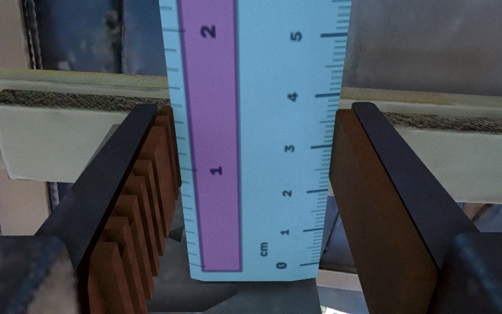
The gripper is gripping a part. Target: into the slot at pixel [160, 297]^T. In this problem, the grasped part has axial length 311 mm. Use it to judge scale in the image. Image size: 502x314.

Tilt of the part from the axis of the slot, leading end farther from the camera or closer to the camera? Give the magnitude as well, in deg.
Farther, 0.2°
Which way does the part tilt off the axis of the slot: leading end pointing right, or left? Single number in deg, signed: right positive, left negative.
-0.1
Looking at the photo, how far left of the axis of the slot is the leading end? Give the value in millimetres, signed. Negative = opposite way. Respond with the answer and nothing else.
-21.6
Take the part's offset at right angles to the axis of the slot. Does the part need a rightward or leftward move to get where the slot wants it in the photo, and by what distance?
Leftward, 21.6 mm
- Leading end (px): (254, 277)
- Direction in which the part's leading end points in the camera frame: [0.00, 0.85, 0.52]
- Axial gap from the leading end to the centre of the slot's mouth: 3.4 mm
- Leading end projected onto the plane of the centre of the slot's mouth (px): (254, 288)
